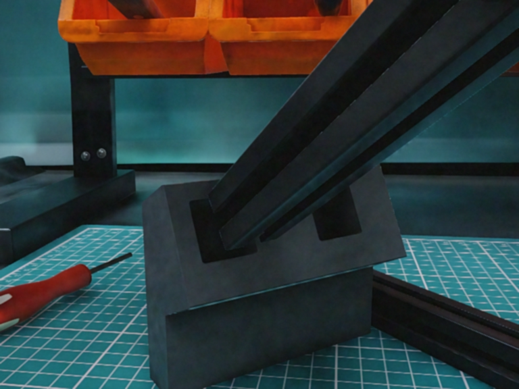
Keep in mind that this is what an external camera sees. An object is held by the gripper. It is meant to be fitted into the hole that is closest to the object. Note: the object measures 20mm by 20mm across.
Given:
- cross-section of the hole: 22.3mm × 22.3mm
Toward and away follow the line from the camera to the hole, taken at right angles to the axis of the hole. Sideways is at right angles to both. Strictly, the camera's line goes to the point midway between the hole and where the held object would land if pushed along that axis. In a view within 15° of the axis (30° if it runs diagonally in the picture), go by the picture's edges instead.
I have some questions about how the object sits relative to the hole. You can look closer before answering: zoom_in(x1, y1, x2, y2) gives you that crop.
zoom_in(160, 80, 440, 360)
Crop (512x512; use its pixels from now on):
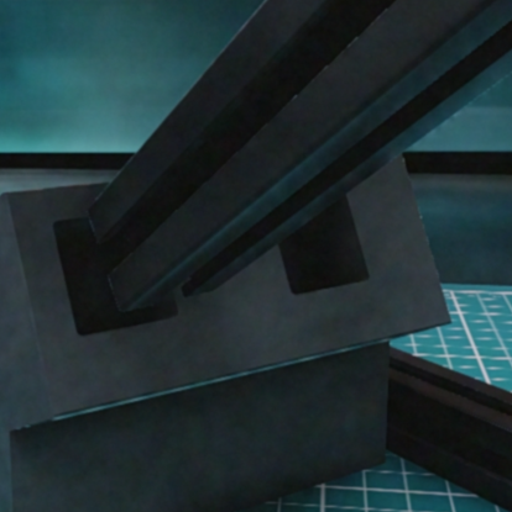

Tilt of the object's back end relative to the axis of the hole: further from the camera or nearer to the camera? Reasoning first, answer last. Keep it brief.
Leading end at (152, 249)
50 mm back along its center line: (287, 125)
If it were straight, that would be at (318, 158)
The difference has a component of 9.3 px nearer to the camera
At about 5.38 px/mm, that's 9.3 / 5.38 = 1.7 mm
Its back end leans asin(1.7 / 50) = 2° that way, so its leading end points further from the camera
Answer: nearer

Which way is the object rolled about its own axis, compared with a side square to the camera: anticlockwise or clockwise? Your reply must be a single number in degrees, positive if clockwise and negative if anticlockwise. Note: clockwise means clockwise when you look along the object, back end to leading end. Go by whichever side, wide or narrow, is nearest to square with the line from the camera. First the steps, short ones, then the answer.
Across its leading end, its midline runs from (135, 198) to (169, 301)
Square to the camera, that would run from (114, 208) to (190, 290)
So it's rolled about 28° clockwise
Answer: 28

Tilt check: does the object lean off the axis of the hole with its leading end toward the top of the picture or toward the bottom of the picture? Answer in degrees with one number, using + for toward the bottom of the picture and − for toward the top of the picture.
7

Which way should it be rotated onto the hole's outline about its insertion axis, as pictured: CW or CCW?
CW

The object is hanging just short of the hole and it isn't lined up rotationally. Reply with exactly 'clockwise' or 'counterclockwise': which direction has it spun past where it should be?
counterclockwise
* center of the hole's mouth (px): (116, 270)
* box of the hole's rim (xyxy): [51, 208, 179, 336]
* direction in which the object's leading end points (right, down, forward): [-0.40, 0.38, 0.84]
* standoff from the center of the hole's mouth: 15.1 mm
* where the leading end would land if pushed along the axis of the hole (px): (116, 269)
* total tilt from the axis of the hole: 7°
